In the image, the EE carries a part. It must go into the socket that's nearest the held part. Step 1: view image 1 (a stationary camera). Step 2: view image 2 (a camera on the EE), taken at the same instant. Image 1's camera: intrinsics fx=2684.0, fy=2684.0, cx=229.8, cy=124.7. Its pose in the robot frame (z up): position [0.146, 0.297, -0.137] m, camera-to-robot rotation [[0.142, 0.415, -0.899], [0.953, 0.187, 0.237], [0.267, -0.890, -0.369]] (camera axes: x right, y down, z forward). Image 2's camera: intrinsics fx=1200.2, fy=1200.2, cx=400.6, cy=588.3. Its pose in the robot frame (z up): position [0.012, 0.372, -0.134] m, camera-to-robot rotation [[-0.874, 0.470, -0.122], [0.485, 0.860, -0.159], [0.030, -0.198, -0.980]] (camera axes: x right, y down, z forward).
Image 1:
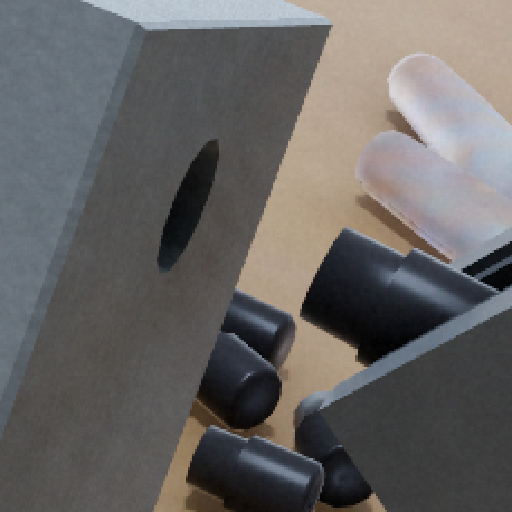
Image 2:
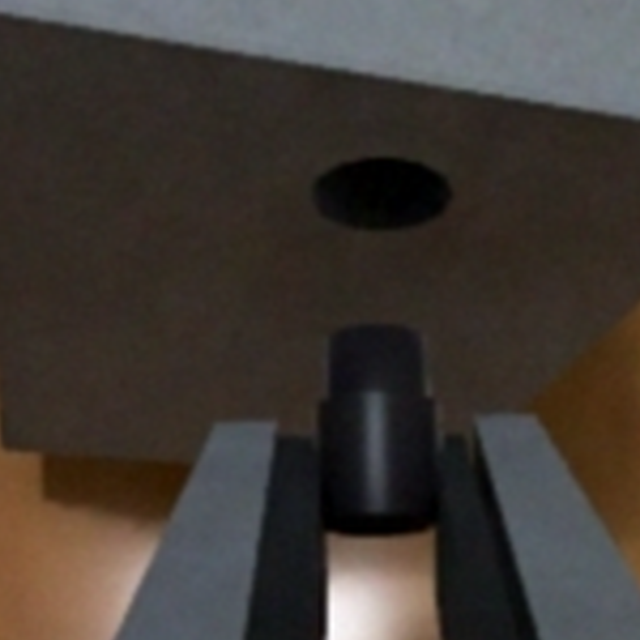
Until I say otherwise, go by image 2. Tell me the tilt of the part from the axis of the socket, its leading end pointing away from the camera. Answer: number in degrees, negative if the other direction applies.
-6.2
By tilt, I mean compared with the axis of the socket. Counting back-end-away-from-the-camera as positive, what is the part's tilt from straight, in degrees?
6.2 degrees
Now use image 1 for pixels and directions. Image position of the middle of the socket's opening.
(188, 206)
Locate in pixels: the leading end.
(323, 271)
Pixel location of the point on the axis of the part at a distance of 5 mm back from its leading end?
(392, 307)
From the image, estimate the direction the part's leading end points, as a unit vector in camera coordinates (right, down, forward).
[-0.88, -0.45, 0.16]
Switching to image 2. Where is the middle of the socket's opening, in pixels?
(381, 196)
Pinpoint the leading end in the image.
(375, 339)
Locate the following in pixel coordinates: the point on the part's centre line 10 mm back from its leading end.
(378, 492)
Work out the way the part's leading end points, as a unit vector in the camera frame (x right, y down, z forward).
[-0.02, -1.00, 0.09]
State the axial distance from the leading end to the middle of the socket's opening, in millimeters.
9.8 mm
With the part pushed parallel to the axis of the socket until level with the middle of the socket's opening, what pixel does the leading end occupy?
(373, 200)
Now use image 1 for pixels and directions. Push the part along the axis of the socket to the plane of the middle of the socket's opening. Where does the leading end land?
(183, 215)
